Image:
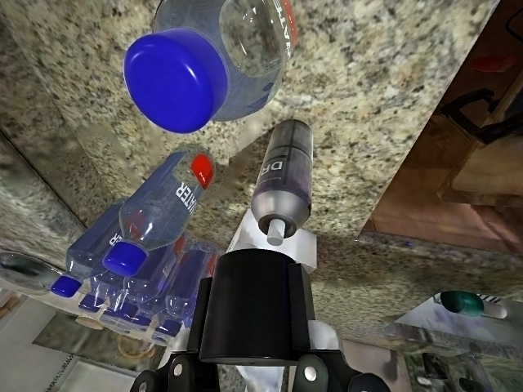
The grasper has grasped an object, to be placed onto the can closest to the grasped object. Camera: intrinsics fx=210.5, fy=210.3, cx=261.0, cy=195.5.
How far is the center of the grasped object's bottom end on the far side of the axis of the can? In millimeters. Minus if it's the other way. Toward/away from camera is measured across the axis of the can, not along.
-4
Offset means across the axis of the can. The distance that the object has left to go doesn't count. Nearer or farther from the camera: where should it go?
farther
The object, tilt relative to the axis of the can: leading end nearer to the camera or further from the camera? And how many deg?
Nearer, 4 deg
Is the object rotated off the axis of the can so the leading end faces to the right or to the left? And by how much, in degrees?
Left, 10 deg
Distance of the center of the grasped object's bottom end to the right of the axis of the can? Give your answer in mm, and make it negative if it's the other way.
-9
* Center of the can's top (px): (274, 242)
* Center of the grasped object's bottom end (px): (256, 267)
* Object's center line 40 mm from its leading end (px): (253, 344)
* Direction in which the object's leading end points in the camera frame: [0.02, -0.75, 0.67]
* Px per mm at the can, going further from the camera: 0.8
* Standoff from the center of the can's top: 24 mm
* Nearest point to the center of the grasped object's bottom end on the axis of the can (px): (269, 273)
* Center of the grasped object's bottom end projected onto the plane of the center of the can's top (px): (263, 236)
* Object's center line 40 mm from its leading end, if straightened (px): (240, 341)
